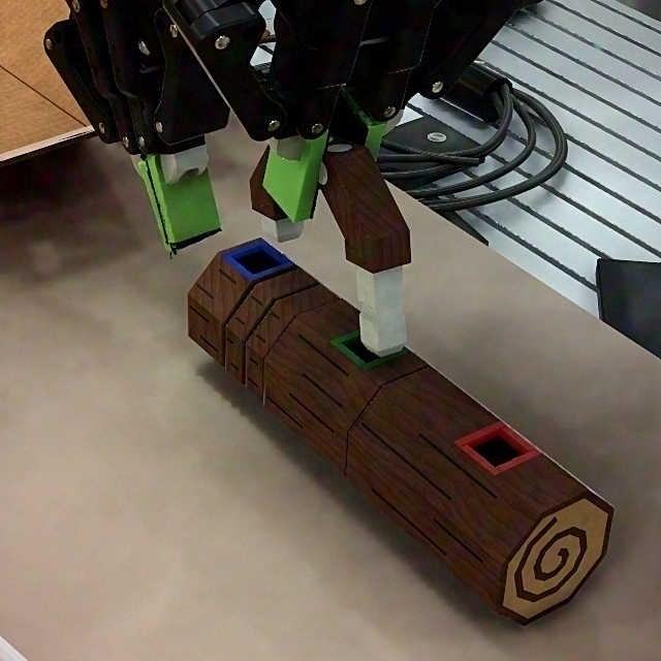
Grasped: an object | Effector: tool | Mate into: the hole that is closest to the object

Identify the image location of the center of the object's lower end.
[384, 350]

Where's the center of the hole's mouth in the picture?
[370, 346]

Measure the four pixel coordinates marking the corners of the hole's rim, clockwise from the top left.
[342, 343], [373, 330], [397, 349], [366, 362]

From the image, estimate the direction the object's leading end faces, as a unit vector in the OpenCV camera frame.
[0.07, 0.92, 0.40]

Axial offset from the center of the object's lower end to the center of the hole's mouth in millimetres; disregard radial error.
3.8 mm

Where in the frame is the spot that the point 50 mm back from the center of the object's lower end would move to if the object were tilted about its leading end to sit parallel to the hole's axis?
[392, 230]

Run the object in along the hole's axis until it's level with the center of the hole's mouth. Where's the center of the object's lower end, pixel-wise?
[383, 359]

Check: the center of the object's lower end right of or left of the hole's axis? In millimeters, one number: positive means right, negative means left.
5.2

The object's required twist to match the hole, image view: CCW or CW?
CCW

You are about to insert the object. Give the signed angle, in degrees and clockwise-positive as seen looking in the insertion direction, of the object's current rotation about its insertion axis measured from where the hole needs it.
+6°

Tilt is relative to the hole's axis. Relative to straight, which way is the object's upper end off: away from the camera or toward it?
Its upper end is off away from the camera.

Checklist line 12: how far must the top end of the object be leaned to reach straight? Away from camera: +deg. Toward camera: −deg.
-11°

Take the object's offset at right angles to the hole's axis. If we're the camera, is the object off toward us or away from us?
toward us

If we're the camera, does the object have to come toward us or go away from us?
away from us

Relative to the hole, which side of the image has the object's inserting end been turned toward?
Right

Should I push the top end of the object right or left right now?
Right

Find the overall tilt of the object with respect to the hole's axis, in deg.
13°
